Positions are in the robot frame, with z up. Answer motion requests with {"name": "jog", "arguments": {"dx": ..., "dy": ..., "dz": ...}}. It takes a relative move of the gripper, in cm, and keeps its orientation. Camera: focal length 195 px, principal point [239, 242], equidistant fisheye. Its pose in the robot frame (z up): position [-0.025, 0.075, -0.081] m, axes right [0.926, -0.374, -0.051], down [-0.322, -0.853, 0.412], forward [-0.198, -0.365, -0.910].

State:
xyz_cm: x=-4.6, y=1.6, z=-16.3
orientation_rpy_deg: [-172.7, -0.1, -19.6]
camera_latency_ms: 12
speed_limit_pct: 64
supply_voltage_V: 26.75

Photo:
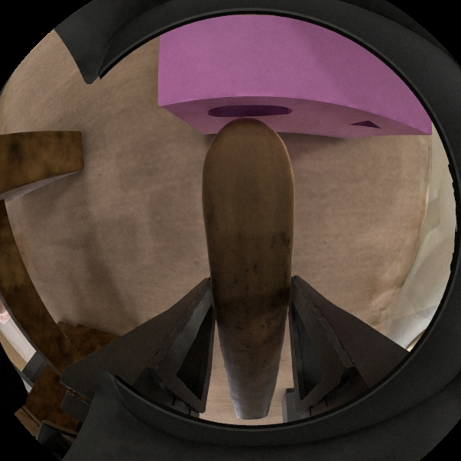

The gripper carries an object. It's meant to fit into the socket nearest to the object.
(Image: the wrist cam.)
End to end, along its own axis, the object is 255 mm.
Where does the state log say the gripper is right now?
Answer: x=-4.6, y=1.6, z=-16.3

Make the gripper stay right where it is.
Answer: {"name": "jog", "arguments": {"dx": 0.0, "dy": 0.0, "dz": 0.0}}
